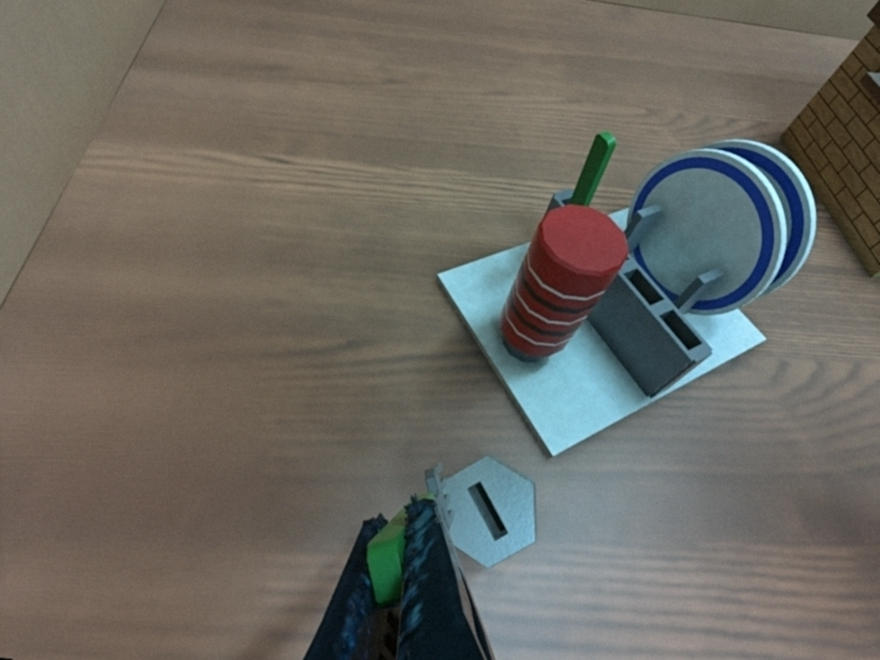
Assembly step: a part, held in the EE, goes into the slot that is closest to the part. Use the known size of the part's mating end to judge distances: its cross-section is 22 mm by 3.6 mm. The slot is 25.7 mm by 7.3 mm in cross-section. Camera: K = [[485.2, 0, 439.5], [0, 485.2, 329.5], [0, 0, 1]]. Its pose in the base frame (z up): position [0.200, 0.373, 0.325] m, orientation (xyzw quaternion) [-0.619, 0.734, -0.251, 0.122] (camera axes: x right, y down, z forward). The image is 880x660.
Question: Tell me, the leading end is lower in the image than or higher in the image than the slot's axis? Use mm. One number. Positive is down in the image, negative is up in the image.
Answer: -11.1
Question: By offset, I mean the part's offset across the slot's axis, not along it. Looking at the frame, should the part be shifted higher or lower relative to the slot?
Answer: Lower
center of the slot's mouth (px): [487, 510]
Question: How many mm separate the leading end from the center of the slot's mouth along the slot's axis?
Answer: Unclear when looking along the axis: roughly 17 to 42 mm. A look from the side would settle it.
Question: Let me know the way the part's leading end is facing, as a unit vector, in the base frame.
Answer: [0.31, -0.29, -0.91]
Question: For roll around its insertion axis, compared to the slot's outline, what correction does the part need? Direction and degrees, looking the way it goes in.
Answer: Counterclockwise 15°
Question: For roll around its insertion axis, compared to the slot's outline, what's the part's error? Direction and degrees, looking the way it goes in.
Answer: Clockwise 15°
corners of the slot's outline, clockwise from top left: [466, 488], [480, 480], [508, 533], [494, 541]
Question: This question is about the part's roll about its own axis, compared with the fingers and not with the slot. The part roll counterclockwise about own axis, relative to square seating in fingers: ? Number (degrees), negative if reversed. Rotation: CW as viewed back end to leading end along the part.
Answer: -1
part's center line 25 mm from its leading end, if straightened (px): [430, 492]
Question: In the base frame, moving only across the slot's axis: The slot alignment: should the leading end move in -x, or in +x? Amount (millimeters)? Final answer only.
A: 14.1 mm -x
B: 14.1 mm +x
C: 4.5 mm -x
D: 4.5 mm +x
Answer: A
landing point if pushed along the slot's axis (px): [456, 484]
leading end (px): [444, 488]
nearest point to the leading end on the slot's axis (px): [479, 518]
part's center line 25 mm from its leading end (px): [438, 498]
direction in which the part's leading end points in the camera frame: [0.10, 0.18, 0.98]
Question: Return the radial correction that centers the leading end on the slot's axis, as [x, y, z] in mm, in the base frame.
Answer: [-14.1, -11.2, 1.4]
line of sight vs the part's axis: 9°
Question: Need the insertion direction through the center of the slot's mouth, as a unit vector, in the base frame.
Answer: [0.21, -0.38, -0.90]
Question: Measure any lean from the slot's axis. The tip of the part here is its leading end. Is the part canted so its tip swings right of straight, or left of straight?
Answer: Left
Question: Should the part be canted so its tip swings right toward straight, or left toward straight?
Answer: Right
